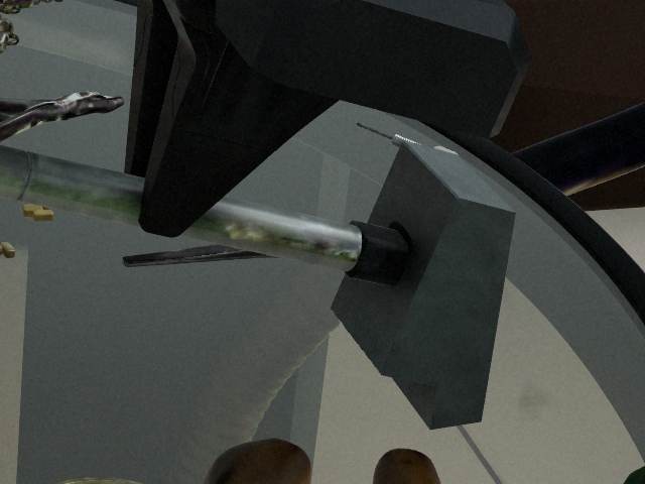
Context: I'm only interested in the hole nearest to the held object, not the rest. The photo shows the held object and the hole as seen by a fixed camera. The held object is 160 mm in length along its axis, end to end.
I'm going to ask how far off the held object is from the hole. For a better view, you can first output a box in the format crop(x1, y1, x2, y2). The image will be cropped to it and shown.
crop(210, 80, 450, 320)
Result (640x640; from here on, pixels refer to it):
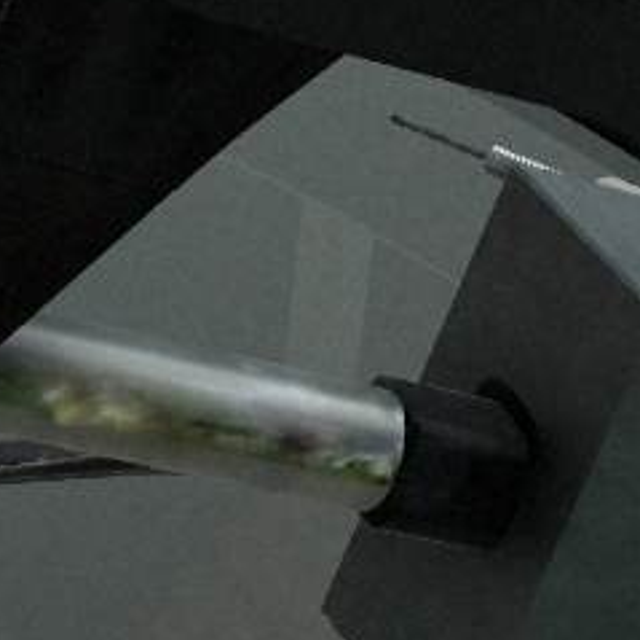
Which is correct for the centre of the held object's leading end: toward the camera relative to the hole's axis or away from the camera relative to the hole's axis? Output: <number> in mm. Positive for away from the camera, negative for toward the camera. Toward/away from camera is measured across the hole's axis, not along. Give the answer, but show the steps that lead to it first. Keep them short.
Leading end at (495, 477), hole at (486, 468)
Gap along the axis ≈ 2.4 mm
Pushed straight in, it lands at (514, 482)
Its miss has a component of 30.5 px toward the camera
Scale that way ≈ 4.82 px/mm
Offset = 30.5 / 4.82 = 6.3 mm
Answer: -6.3
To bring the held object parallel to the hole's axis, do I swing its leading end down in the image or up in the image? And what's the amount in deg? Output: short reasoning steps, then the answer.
Leading end at (495, 477)
50 mm back along its center line: (63, 381)
If it were straight, that would be at (67, 373)
The difference has a component of 9.3 px down in the image
At about 10.18 px/mm, that's 9.3 / 10.18 = 0.9 mm
Its back end leans asin(0.9 / 50) = 1° that way, so its leading end points up in the image
Answer: down, 1°
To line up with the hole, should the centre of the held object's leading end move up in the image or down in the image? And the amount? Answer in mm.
up, 0.7 mm
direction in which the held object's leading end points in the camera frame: [0.87, 0.19, 0.46]
